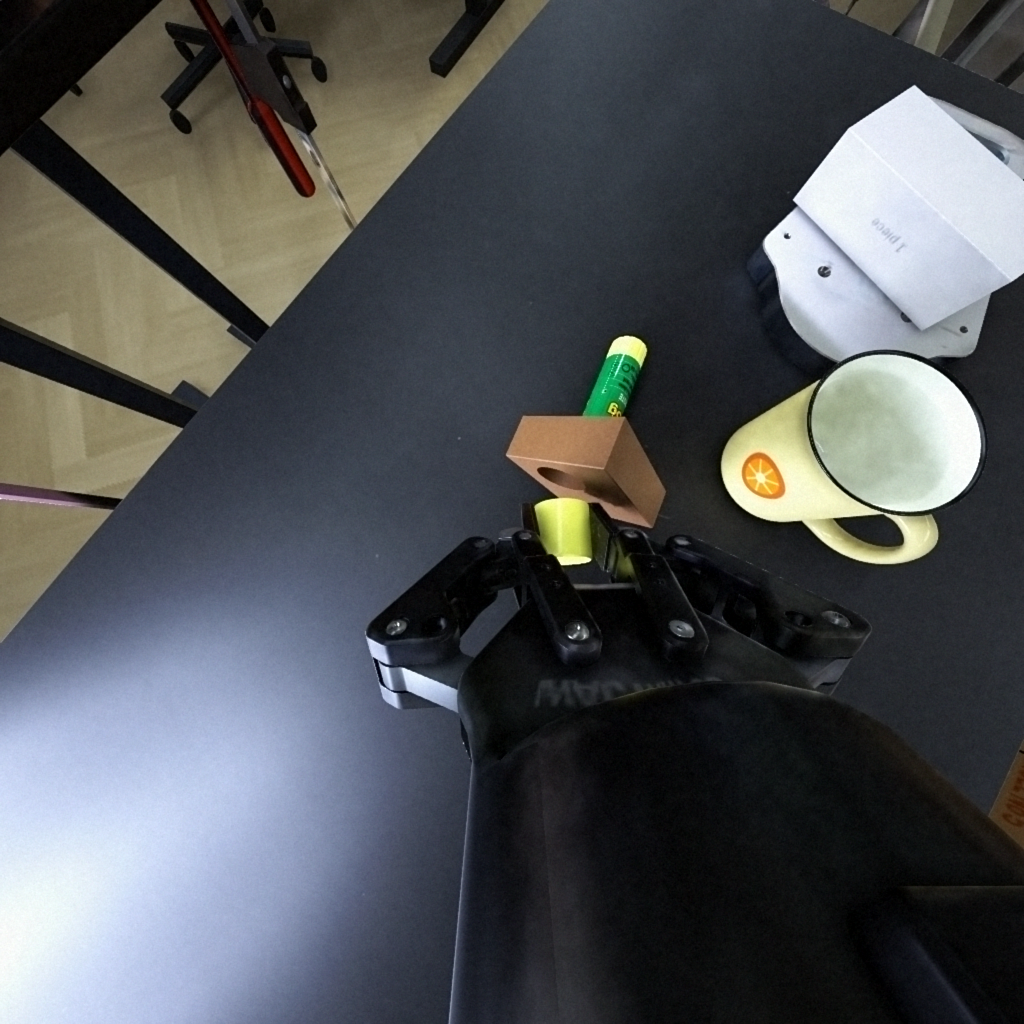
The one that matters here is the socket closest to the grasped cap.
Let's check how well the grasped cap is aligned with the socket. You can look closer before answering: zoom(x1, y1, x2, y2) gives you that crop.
zoom(490, 420, 640, 570)
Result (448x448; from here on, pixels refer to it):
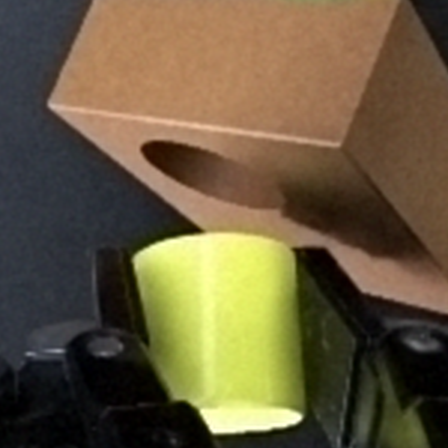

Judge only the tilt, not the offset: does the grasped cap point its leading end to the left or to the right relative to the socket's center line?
left

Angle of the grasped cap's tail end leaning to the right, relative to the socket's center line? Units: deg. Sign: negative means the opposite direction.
+23

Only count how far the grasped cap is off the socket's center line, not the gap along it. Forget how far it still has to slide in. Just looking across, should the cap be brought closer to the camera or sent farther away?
farther away

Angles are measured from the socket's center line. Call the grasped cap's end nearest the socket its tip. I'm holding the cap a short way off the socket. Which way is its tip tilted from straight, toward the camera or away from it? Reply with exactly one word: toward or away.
away

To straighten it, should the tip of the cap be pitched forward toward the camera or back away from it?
The tip should be pitched forward toward the camera.

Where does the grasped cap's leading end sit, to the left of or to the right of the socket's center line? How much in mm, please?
right, 6.3 mm
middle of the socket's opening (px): x=211, y=176
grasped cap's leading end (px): x=211, y=261
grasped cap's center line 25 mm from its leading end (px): x=218, y=394
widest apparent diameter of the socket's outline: 155 px
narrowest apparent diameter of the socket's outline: 42 px
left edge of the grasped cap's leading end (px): x=130, y=261
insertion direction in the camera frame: [0.39, -0.91, 0.11]
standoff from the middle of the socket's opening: 19.0 mm
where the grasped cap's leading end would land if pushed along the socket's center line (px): x=249, y=170
